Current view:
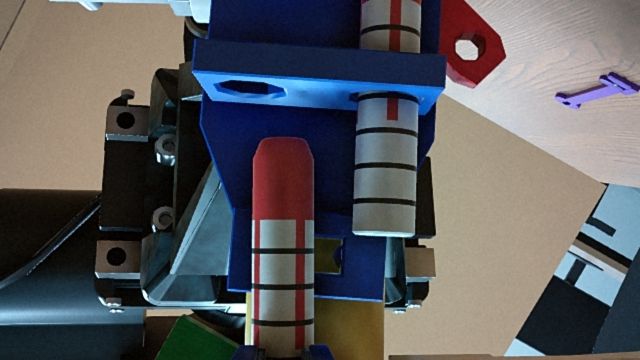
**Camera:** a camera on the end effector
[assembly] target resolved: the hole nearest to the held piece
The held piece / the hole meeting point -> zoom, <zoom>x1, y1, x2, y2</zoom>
<zoom>90, 0, 450, 360</zoom>
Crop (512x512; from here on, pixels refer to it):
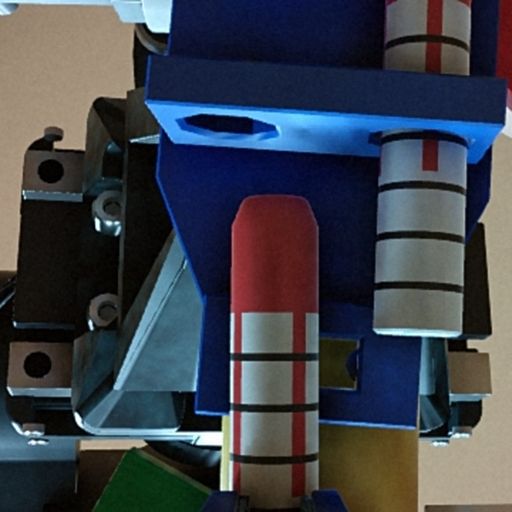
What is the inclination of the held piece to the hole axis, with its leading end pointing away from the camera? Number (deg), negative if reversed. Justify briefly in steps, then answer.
If it were straight, the held piece would be seen about 81° from end-on
It's seen about 82° from end-on
Its back end leans 82 - 81 = 1° further from the camera, so its leading end points nearer to the camera
Answer: -1
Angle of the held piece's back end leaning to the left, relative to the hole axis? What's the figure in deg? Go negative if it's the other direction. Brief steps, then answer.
Leading end at [275, 198]
30 mm back along its center line: [273, 491]
If it were straight, that would be at [257, 491]
The difference has a component of 16.4 px to the right
At about 9.87 px/mm, that's 16.4 / 9.87 = 1.7 mm
Its back end leans asin(1.7 / 30) = 3° that way, so its leading end points to the left
Answer: -3
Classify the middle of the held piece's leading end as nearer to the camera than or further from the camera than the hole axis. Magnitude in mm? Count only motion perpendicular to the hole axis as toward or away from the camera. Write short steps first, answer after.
Leading end at [275, 198], hole at [229, 127]
Gap along the axis ≈ 7.2 mm
Pushed straight in, it lands at [279, 131]
Its miss has a component of 0.4 px further from the camera
Scale that way ≈ 2.2 px/mm
Offset = 0.4 / 2.2 = 0.2 mm
Answer: Further, 0.2 mm
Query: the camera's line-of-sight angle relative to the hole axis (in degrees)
77°
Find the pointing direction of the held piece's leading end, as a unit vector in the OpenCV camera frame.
[0.00, -1.00, 0.09]
